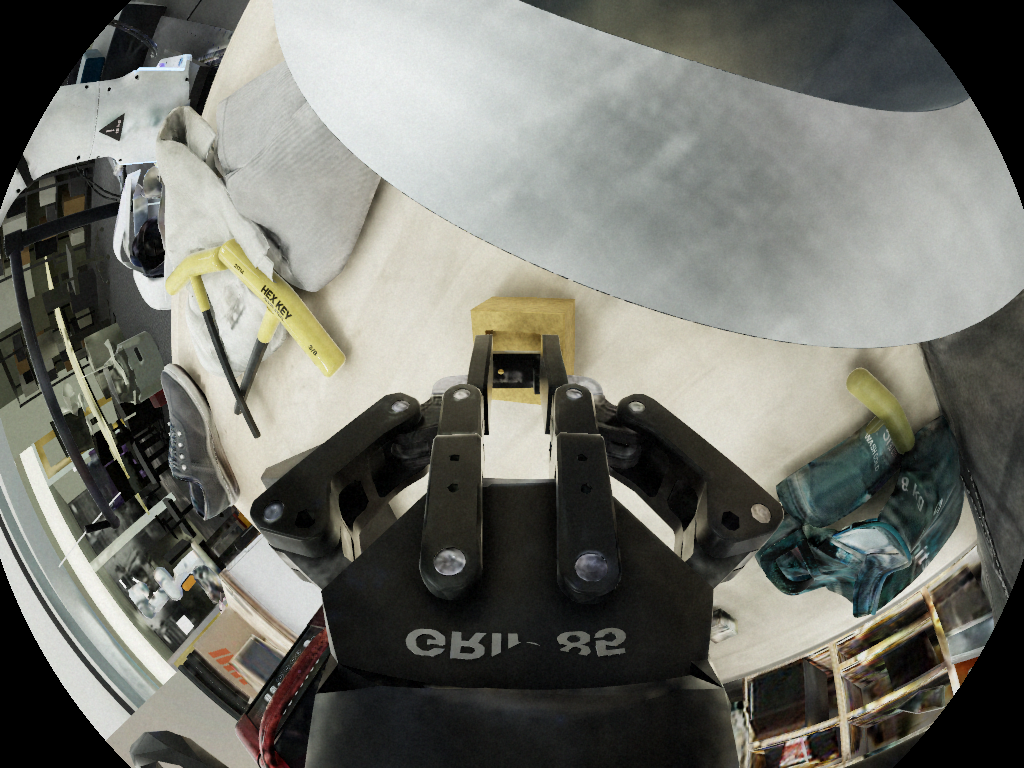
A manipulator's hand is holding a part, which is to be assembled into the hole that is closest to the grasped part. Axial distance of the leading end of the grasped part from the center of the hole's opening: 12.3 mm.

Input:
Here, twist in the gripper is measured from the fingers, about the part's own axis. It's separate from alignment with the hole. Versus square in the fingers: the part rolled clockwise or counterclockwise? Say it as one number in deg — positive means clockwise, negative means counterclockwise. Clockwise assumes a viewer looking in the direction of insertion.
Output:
-1.6
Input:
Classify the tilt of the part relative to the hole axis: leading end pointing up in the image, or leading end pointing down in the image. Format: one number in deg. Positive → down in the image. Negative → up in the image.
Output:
+3.0
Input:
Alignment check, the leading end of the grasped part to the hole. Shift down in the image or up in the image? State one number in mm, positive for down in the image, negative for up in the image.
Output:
-2.1
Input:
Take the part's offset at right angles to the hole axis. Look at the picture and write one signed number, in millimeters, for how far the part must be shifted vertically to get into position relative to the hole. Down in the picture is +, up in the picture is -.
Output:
-2.1 mm
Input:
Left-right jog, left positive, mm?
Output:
5.0 mm
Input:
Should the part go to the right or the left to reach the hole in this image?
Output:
The left
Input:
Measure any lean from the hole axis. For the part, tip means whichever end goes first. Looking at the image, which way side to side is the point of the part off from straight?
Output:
Left
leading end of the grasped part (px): x=515, y=369
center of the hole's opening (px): x=513, y=352
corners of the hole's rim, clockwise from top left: x=485, y=330, x=541, y=333, x=541, y=375, x=488, y=371
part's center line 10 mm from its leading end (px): x=516, y=378
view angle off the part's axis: 21.2°
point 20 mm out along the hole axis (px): x=498, y=370
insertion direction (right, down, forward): [0.31, -0.42, 0.85]
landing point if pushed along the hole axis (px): x=524, y=358
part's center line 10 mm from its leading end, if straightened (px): x=508, y=378
